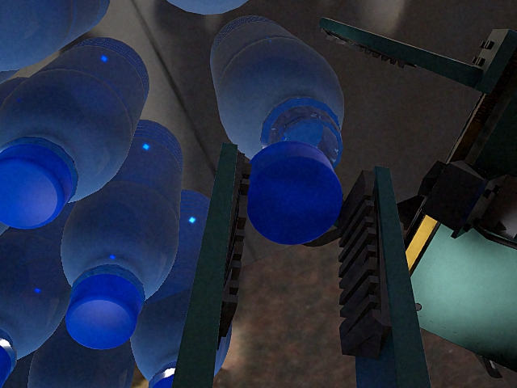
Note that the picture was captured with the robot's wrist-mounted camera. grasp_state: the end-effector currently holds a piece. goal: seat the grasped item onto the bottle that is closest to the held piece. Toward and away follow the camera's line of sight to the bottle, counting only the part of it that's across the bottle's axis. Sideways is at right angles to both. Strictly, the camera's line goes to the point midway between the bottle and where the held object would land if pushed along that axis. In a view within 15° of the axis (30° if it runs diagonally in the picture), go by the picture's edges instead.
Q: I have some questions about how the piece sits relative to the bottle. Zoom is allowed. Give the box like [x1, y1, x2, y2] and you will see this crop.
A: [180, 70, 380, 270]
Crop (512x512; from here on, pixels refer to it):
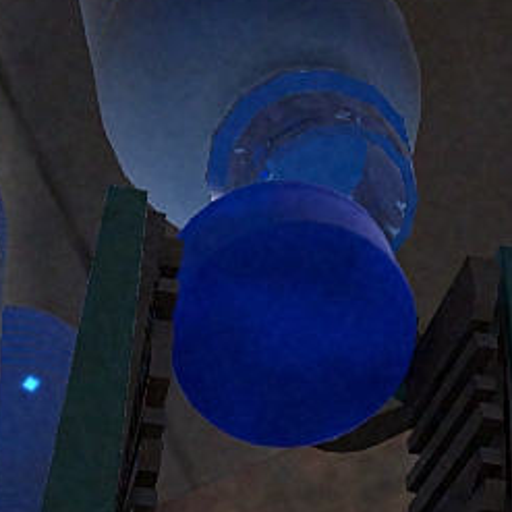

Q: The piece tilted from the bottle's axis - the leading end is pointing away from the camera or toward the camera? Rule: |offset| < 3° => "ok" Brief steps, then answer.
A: Leading end at (276, 293)
10 mm back along its center line: (291, 330)
If it were straight, that would be at (292, 329)
The difference has a component of 0.9 px away from the camera
At about 7.81 px/mm, that's 0.9 / 7.81 = 0.1 mm
Its back end leans asin(0.1 / 10) = 1° that way, so its leading end points toward the camera
Final answer: ok

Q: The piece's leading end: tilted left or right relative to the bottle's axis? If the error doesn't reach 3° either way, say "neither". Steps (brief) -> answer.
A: Leading end at (276, 293)
10 mm back along its center line: (291, 330)
If it were straight, that would be at (292, 329)
The difference has a component of 1.7 px left
At about 8.81 px/mm, that's 1.7 / 8.81 = 0.2 mm
Its back end leans asin(0.2 / 10) = 1° that way, so its leading end points right
Final answer: neither

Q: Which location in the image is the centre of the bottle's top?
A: (333, 207)

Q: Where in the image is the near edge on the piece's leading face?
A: (221, 195)

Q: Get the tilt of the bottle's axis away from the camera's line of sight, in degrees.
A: 24

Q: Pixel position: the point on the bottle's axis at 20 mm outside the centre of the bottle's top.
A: (367, 261)

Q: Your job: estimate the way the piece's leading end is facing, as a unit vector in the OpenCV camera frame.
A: [-0.11, -0.44, 0.89]

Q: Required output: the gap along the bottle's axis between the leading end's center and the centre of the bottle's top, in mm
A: 25.4

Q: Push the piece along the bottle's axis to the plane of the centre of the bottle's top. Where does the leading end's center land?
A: (244, 220)
